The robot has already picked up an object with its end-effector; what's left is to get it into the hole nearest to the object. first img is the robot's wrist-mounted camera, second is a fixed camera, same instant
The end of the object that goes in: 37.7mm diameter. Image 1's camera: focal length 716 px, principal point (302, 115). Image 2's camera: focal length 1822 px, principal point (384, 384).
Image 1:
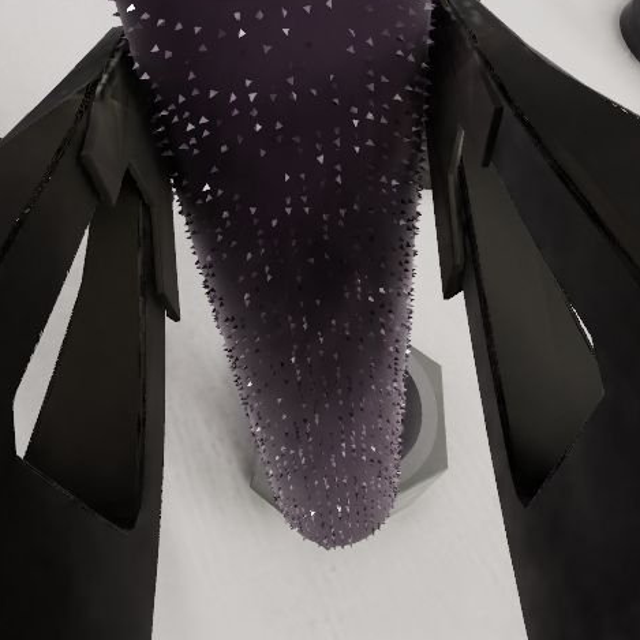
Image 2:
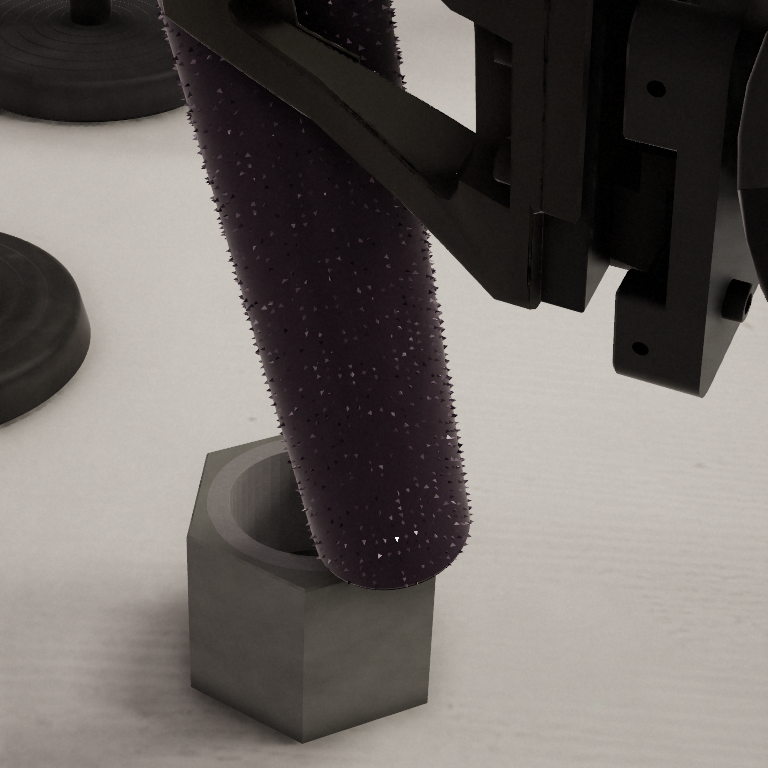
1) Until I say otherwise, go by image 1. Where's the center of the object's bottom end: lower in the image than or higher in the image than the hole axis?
Lower
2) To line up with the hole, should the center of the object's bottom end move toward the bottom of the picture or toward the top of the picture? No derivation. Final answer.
Up
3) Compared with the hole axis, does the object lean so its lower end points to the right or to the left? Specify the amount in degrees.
Right, 13.7 deg
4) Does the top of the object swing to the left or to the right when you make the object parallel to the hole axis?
Right
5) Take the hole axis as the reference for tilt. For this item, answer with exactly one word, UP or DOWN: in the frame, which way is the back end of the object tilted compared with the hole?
UP
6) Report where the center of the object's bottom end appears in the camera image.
(335, 480)
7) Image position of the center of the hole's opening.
(359, 403)
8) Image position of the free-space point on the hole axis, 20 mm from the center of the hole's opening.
(373, 378)
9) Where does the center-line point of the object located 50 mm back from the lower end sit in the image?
(326, 402)
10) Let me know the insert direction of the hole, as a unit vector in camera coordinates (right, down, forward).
[-0.16, 0.66, 0.73]
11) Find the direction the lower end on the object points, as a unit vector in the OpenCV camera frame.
[0.08, 0.72, 0.69]
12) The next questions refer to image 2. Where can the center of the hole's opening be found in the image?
(318, 500)
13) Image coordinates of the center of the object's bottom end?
(393, 532)
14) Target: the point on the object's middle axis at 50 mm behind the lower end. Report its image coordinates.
(356, 369)
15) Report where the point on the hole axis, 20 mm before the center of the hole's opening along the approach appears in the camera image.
(319, 430)
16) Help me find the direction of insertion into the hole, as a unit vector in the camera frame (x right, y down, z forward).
[-0.04, 0.83, 0.55]
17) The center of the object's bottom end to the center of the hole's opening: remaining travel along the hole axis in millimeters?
8.0 mm
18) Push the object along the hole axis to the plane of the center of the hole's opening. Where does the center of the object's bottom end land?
(391, 560)
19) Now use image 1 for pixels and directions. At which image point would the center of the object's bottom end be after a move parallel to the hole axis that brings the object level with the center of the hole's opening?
(330, 487)
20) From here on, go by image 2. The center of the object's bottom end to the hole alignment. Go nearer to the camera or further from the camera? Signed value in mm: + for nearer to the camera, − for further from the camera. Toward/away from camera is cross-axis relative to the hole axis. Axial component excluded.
-21.5
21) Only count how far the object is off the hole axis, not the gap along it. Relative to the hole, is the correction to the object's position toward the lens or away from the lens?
Away from the lens
